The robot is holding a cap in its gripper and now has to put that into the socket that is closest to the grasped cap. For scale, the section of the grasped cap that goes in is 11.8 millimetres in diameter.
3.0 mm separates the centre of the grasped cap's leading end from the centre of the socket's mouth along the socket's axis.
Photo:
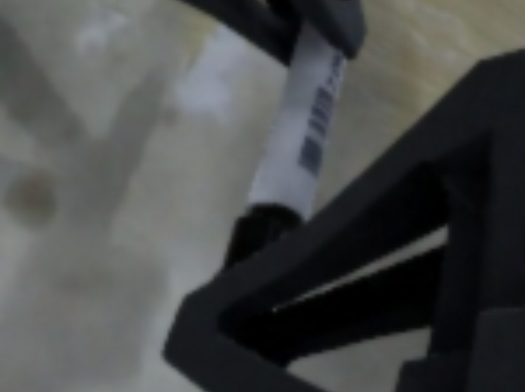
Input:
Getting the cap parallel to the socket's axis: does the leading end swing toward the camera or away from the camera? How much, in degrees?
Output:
Toward, 2°
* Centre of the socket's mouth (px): (275, 219)
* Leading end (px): (260, 227)
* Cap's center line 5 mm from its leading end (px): (255, 247)
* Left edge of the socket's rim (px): (249, 211)
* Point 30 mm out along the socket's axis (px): (237, 343)
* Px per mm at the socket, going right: 4.5
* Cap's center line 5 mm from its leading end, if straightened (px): (254, 247)
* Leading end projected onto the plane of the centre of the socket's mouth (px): (264, 216)
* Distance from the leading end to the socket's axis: 2.6 mm
